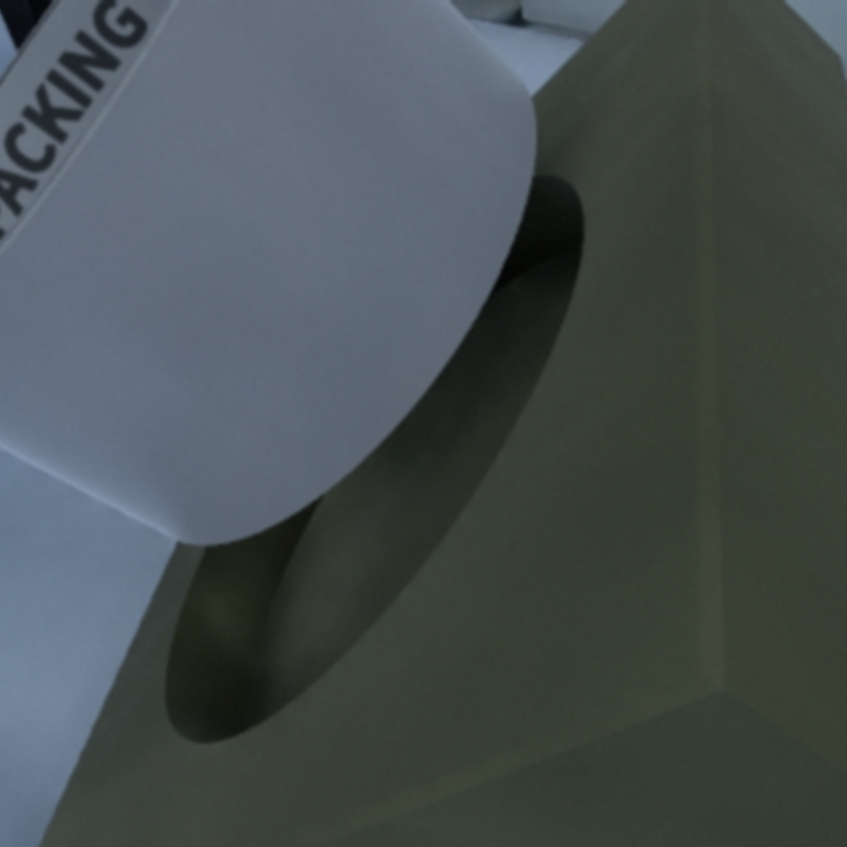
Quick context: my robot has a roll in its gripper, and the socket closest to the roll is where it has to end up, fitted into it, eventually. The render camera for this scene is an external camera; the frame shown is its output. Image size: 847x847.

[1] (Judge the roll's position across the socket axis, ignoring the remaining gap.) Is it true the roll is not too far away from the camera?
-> No
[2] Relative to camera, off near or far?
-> Far
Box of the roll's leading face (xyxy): [140, 56, 538, 546]
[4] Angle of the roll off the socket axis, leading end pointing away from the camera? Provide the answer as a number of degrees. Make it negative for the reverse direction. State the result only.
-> 15
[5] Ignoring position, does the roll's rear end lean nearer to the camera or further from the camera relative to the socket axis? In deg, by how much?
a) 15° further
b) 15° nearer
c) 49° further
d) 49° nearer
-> b
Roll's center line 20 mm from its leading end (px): (205, 210)
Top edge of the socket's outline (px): (540, 175)
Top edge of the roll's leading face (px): (475, 55)
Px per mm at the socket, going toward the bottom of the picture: 7.7
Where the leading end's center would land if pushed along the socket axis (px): (372, 334)
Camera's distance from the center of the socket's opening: 13.4 cm
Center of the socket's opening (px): (349, 441)
